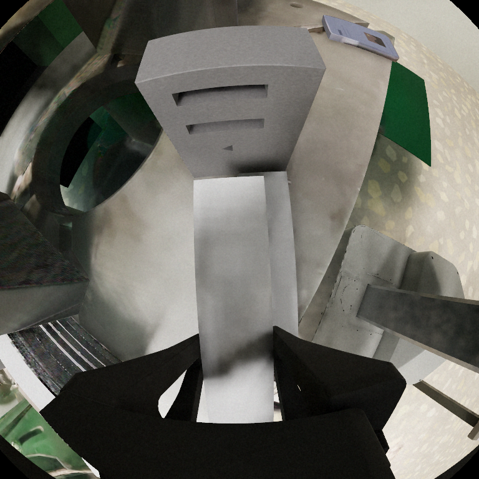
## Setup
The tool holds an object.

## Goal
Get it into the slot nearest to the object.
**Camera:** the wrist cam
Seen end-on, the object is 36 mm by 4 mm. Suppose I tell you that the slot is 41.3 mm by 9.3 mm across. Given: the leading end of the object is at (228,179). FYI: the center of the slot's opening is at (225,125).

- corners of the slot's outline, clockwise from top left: (185,125), (264,118), (263,128), (189,134)
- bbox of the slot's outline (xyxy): [185, 118, 264, 134]
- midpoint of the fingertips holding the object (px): (237,340)
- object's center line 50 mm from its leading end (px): (233,277)
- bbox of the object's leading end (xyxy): [193, 175, 263, 183]
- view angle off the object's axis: 67 deg
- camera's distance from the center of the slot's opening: 12.3 cm
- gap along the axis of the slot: 28.9 mm
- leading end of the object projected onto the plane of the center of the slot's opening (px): (226,132)
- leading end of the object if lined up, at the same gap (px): (227,173)
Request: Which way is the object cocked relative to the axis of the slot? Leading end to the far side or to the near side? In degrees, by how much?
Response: far side, 1 deg
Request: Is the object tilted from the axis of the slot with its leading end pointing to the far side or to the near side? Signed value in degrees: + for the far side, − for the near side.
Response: +1
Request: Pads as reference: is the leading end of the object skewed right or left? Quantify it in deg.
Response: 0 deg
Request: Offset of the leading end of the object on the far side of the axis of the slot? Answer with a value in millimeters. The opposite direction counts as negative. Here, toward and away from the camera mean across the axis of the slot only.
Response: +7.2
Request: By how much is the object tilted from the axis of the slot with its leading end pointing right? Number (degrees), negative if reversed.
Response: +1
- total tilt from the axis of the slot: 1 deg
